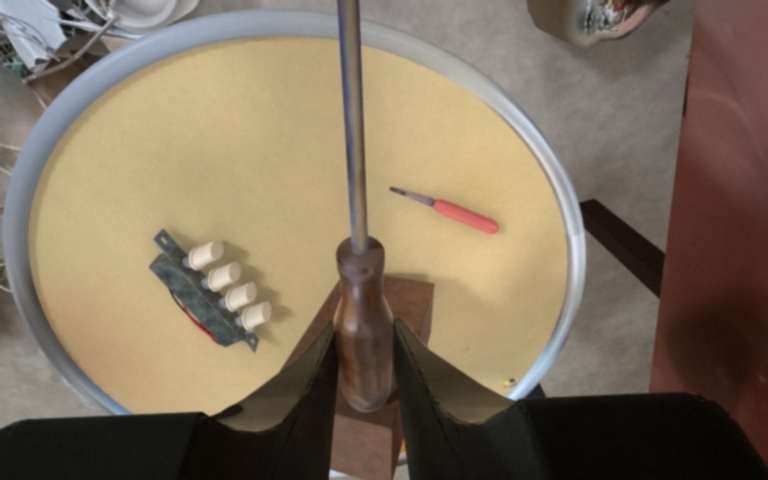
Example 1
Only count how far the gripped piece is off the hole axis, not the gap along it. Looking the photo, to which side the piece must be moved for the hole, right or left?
Right
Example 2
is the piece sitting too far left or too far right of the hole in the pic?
too far left
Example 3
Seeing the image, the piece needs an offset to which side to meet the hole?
The right
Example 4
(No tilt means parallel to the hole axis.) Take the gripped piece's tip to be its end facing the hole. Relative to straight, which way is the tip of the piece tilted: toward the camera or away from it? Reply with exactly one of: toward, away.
away
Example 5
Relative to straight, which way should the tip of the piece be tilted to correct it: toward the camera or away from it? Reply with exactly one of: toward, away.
toward
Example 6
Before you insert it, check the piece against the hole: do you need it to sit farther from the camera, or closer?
Farther
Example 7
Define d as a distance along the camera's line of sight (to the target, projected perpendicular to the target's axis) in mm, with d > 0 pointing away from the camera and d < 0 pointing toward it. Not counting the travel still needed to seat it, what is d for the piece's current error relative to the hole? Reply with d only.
-12.7
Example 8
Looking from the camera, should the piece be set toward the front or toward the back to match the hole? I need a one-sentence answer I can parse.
It should be set toward the back.
